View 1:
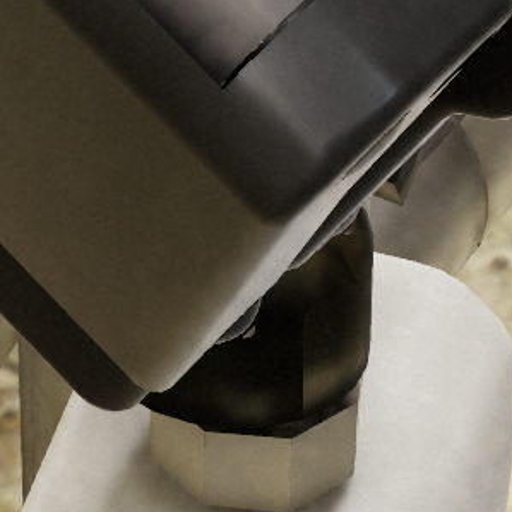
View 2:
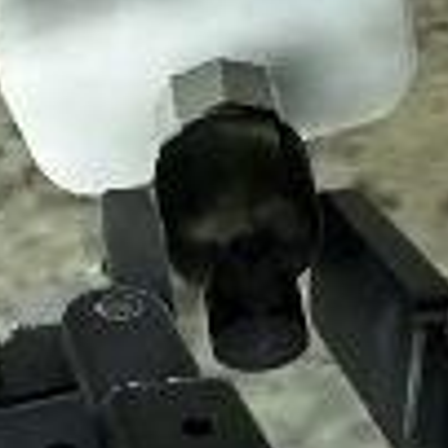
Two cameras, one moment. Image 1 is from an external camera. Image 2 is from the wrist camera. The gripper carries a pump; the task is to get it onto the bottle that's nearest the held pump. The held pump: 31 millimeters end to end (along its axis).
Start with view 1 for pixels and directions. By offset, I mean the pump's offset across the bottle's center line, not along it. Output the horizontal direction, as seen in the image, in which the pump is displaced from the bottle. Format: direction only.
left

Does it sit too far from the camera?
Yes.
